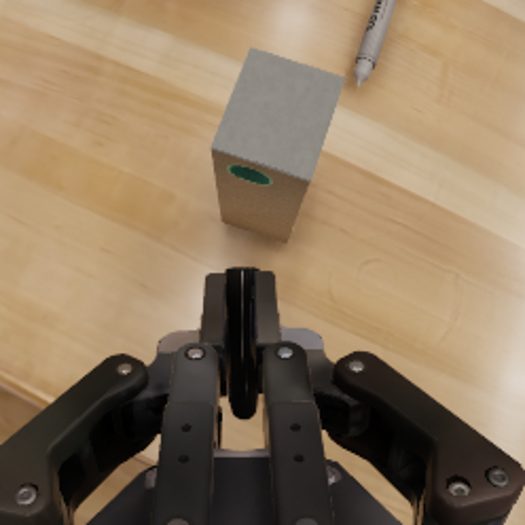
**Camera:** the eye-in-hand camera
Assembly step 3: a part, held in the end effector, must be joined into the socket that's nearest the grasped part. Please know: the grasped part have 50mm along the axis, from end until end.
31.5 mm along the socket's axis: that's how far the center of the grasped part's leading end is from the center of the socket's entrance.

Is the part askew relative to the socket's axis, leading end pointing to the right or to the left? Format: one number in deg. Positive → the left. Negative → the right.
20

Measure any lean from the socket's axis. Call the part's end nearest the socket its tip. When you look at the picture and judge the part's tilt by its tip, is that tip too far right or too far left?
The tip is too far left.

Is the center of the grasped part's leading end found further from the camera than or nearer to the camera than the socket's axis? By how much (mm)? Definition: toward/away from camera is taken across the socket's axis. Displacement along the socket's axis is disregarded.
Unclear from this view: somewhere between 6 mm nearer and 6 mm further. A closer look or another angle would help.

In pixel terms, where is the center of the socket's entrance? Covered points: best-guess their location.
(249, 174)

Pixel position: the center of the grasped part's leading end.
(241, 268)

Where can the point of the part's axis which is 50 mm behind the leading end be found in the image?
(244, 418)

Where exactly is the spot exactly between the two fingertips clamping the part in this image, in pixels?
(241, 297)

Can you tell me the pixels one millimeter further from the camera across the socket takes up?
0.8

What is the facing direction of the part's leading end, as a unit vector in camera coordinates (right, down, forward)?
[-0.02, -0.99, 0.10]

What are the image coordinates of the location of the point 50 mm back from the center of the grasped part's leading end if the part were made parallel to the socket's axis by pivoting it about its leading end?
(192, 410)

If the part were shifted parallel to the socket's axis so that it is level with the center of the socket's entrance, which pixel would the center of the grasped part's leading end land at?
(271, 183)

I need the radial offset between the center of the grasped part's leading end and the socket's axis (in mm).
8 mm
